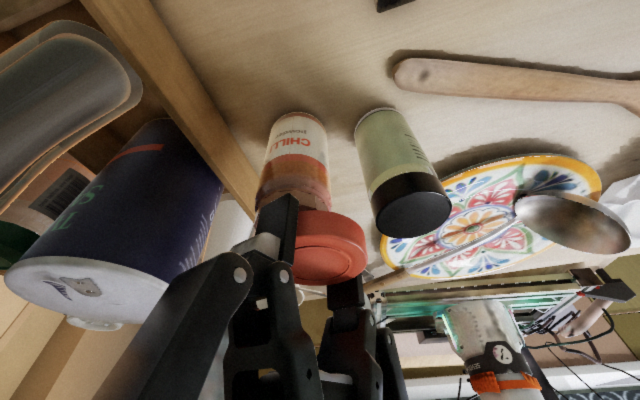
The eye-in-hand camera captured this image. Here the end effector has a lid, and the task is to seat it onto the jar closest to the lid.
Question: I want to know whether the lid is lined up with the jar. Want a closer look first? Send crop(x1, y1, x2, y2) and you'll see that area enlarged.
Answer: crop(200, 80, 440, 320)
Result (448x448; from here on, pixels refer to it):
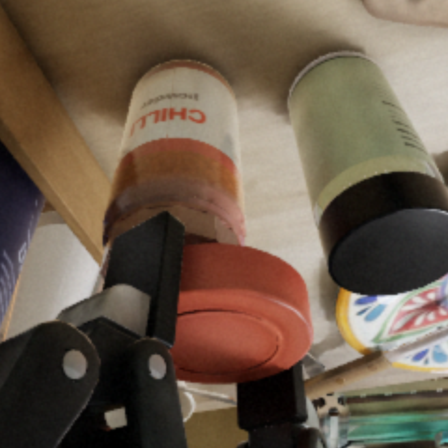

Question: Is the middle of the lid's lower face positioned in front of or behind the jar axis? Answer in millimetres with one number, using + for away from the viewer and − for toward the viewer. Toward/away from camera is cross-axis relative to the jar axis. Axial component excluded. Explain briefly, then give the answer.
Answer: Leading end at [216, 301], jar at [171, 277]
Gap along the axis ≈ 18.1 mm
Pushed straight on, it lands at [215, 255]
Its miss has a component of 22.6 px toward the viewer
Scale that way ≈ 1.84 px/mm
Offset = 22.6 / 1.84 = 12.3 mm
Answer: -12.3

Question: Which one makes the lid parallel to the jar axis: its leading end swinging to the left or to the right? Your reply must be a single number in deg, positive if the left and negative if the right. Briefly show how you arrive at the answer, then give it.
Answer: Leading end at [216, 301]
10 mm back along its center line: [215, 330]
If it were straight, that would be at [216, 330]
The difference has a component of 1.0 px to the left
At about 3.46 px/mm, that's 1.0 / 3.46 = 0.3 mm
Its rear end leans asin(0.3 / 10) = 2° that way, so its leading end points to the right
Answer: 2
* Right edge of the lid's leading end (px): [306, 304]
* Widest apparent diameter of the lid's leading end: 183 px
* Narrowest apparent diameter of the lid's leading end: 102 px
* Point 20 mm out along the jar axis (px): [168, 327]
